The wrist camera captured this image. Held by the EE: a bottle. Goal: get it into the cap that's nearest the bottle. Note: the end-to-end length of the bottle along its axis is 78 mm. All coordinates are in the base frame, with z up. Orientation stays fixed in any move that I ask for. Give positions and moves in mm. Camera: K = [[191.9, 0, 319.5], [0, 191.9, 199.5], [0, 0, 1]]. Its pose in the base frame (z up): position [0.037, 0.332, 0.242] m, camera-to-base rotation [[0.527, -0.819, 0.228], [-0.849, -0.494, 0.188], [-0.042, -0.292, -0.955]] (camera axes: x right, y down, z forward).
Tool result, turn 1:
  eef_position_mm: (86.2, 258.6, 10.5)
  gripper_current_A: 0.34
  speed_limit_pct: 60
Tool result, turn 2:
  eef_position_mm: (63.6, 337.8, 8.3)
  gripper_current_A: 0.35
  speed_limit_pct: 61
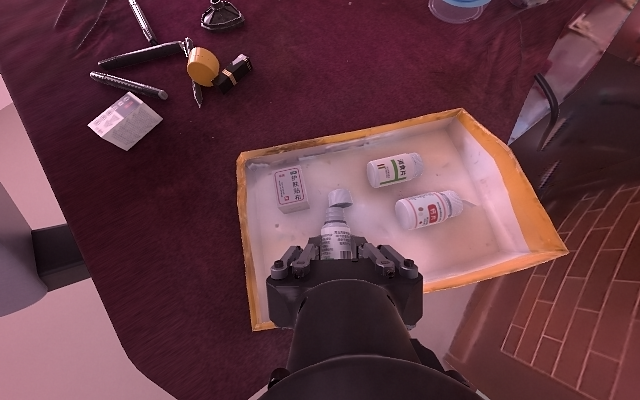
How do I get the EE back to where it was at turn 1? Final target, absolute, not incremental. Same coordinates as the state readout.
(86.2, 258.6, 10.5)
